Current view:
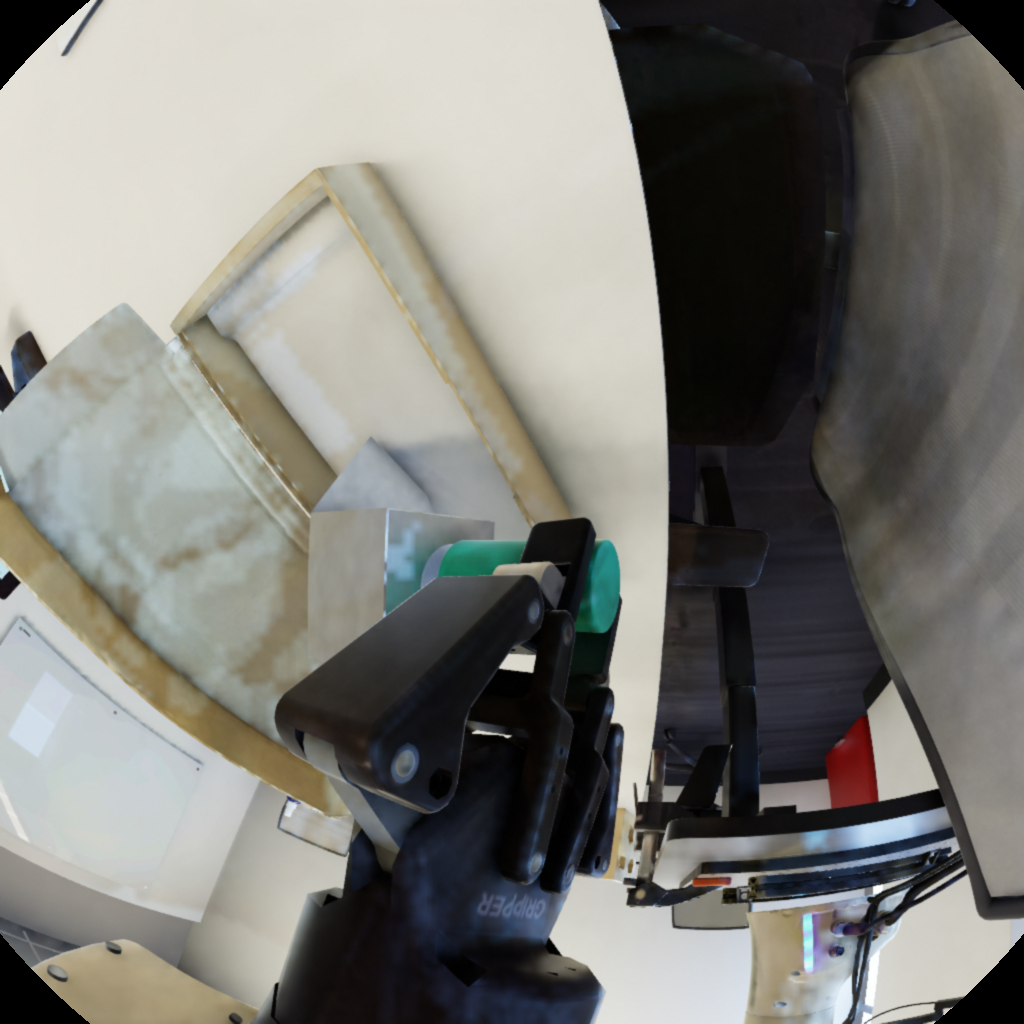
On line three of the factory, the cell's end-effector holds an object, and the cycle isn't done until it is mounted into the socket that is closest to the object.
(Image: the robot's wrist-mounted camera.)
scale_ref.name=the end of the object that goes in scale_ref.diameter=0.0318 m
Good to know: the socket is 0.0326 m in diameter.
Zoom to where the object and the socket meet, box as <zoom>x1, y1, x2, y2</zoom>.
<zoom>370, 420, 650, 700</zoom>
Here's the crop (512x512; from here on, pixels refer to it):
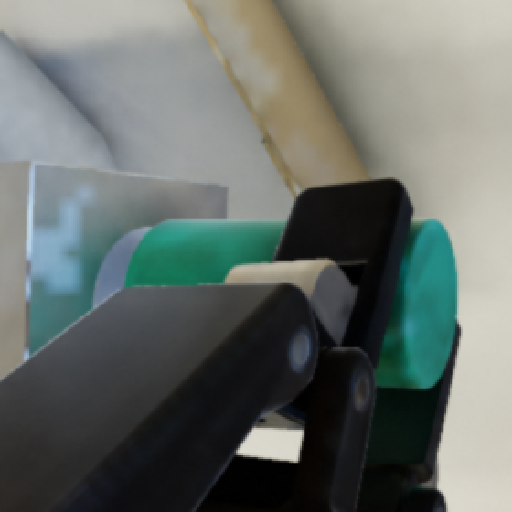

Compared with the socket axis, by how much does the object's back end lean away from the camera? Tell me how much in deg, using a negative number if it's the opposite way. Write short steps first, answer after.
Leading end at [168, 292]
50 mm back along its center line: [386, 304]
If it were straight, that would be at [374, 307]
The difference has a component of 13.2 px away from the camera
At about 2.54 px/mm, that's 13.2 / 2.54 = 5.2 mm
Its back end leans asin(5.2 / 50) = 6° that way, so its leading end points toward the camera
Answer: 6
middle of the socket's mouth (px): [146, 300]
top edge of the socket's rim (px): [153, 226]
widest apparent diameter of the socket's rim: 147 px
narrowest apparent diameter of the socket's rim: 100 px
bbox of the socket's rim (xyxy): [93, 227, 193, 373]
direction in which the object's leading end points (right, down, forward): [-0.86, 0.03, 0.50]
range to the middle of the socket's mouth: 18.6 cm
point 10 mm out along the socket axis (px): [180, 303]
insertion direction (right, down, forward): [-0.81, 0.03, 0.59]
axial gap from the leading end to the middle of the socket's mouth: 6.5 mm
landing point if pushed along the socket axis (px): [147, 290]
